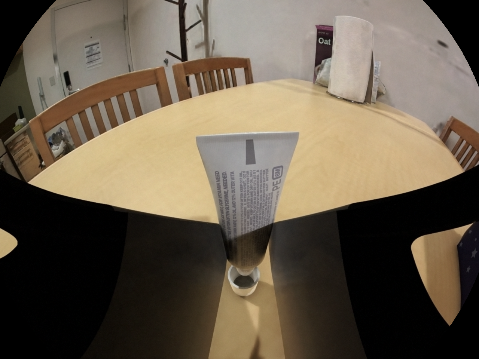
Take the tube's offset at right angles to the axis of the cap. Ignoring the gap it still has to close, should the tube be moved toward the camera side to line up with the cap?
Yes
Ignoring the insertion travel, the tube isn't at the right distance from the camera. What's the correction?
Bring it closer to the camera.
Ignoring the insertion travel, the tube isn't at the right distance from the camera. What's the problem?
It's too far from the camera.
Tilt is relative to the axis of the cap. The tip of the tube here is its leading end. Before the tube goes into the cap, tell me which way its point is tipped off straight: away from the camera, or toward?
Toward
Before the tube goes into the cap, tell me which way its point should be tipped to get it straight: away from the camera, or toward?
Away
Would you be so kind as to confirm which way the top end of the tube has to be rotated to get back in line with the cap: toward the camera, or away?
Toward
